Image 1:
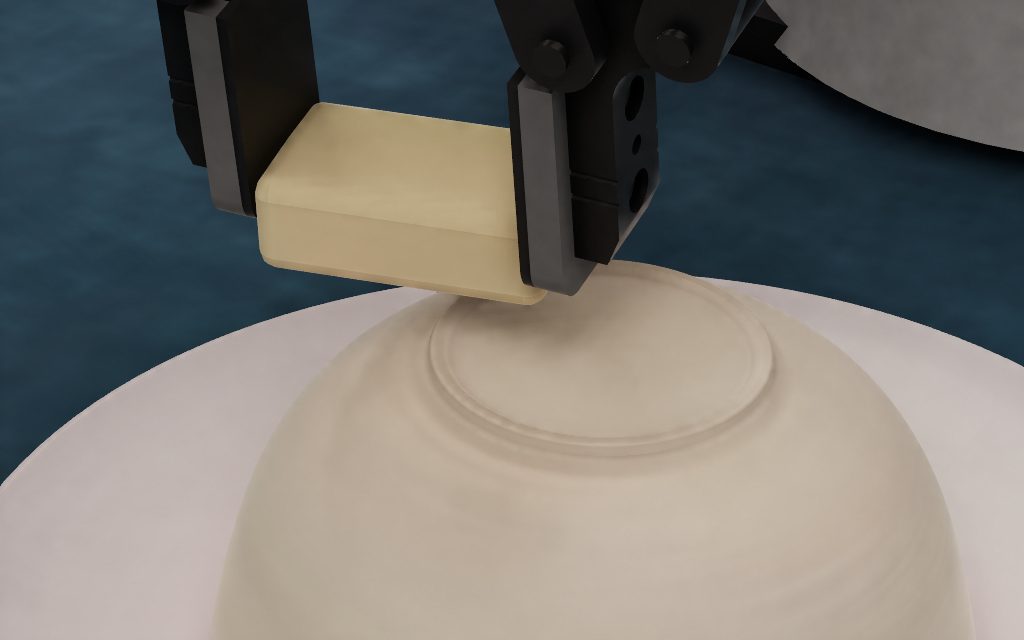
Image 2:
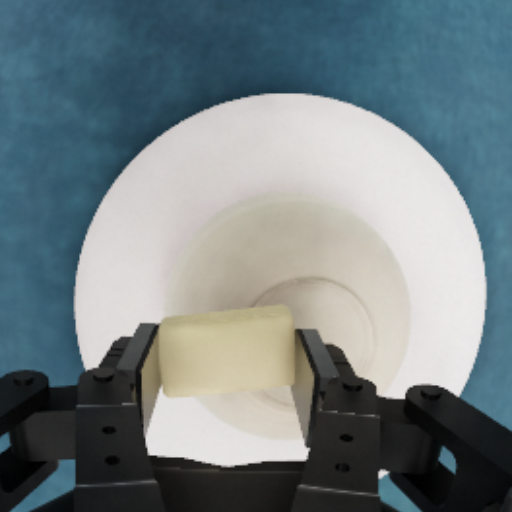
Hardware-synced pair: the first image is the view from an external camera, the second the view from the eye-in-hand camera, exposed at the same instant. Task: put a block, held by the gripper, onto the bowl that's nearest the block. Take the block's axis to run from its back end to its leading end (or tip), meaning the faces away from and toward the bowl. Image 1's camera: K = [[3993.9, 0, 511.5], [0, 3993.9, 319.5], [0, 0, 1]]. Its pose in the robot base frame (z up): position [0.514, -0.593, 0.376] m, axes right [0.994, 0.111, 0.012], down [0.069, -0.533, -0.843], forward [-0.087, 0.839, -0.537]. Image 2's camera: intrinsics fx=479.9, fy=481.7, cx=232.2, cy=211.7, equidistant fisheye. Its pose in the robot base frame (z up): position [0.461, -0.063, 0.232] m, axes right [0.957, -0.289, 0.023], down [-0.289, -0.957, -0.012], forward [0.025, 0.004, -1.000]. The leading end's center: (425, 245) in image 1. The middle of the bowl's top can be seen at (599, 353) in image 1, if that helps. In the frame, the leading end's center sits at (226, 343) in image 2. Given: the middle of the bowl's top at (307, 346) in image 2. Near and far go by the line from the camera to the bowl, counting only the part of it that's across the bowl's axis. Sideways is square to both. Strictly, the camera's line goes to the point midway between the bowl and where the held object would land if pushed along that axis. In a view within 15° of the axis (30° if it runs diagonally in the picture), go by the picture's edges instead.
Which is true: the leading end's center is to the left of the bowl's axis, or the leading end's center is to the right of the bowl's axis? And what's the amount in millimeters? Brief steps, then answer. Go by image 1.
Leading end at (425, 245), bowl at (599, 353)
Gap along the axis ≈ 8.6 mm
Pushed straight on, it lands at (425, 296)
Its miss has a component of 174.8 px to the left
Scale that way ≈ 6.93 px/mm
Offset = 174.8 / 6.93 = 25.2 mm
=> 25.2 mm left
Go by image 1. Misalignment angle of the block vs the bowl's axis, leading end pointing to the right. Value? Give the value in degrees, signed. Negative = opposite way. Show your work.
Leading end at (425, 245)
10 mm back along its center line: (422, 188)
If it were straight, that would be at (425, 186)
The difference has a component of 2.9 px to the left
At about 6.98 px/mm, that's 2.9 / 6.98 = 0.4 mm
Its back end leans asin(0.4 / 10) = 2° that way, so its leading end points to the right
=> 2
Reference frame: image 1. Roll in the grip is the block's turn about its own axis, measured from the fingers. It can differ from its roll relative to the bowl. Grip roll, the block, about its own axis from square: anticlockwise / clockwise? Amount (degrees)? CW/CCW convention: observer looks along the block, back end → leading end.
9 degrees anticlockwise
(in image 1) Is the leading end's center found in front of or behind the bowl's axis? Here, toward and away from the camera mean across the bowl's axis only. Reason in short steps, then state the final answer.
Image 1: leading end at (425, 245), bowl at (599, 353)
Image 2: leading end at (226, 343), bowl at (307, 346)
Let g be the gap along the axis, d the offset away from image 1's camera, and s the offset to the right in image 1
s ≈ -25.2 mm
In image 1 it looks 14.8 mm out along the axis: 0.84 g + 0.54 d + 0.01 s = 14.8
In image 2 it looks -15.5 mm out along the axis: 0.32 g - 0.93 d + 0.18 s = -15.5
Solving: g = 8.5 mm, d = 14.7 mm
=> behind
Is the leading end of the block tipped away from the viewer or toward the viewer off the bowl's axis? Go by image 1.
away
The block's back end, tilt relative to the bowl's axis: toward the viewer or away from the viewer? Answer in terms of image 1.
toward
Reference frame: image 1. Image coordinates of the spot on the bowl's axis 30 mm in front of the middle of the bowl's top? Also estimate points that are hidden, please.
(604, 171)
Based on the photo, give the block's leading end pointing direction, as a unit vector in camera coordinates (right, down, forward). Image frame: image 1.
[0.03, 0.81, 0.59]
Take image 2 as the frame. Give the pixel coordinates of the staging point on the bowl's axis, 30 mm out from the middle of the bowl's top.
(324, 372)
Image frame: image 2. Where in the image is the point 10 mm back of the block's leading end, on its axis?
(226, 354)
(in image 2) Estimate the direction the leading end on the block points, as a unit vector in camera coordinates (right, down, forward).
[-0.01, -0.06, 1.00]
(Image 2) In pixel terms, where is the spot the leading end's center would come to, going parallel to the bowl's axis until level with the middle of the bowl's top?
(226, 337)
